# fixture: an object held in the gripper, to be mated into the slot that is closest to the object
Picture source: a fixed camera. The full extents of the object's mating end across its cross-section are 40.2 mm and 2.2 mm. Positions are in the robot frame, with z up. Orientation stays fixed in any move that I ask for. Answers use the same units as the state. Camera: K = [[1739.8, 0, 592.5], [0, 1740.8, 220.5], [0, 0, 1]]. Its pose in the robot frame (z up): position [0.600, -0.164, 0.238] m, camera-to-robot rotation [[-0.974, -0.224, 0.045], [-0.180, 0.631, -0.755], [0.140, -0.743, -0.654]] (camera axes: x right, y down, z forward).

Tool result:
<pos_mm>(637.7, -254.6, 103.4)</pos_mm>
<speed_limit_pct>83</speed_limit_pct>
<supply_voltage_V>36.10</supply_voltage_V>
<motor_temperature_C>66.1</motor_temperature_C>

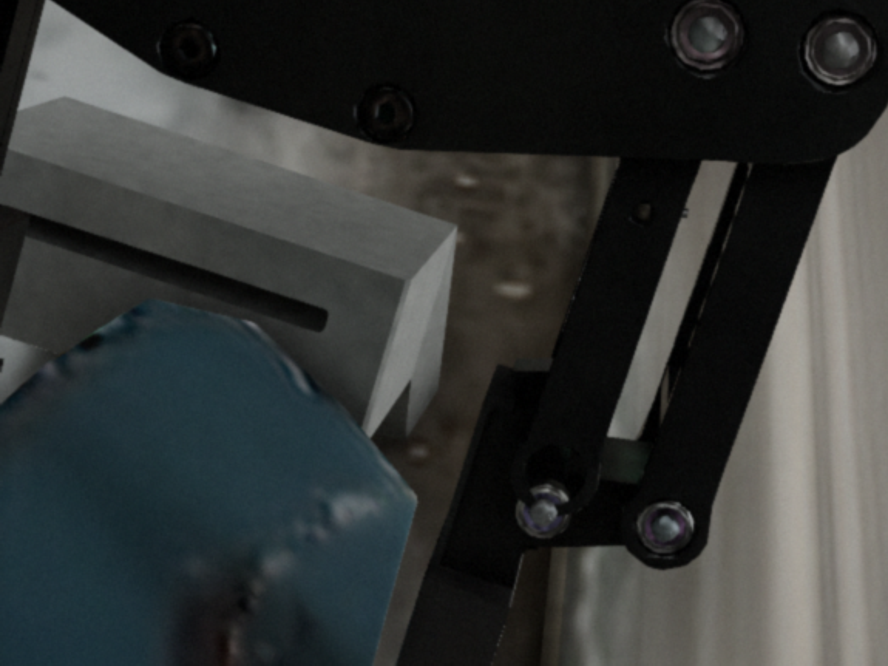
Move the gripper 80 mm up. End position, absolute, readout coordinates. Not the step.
(637.7, -254.6, 183.4)

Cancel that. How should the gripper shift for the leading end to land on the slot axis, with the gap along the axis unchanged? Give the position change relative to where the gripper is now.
(20.7, -4.7, 8.4)
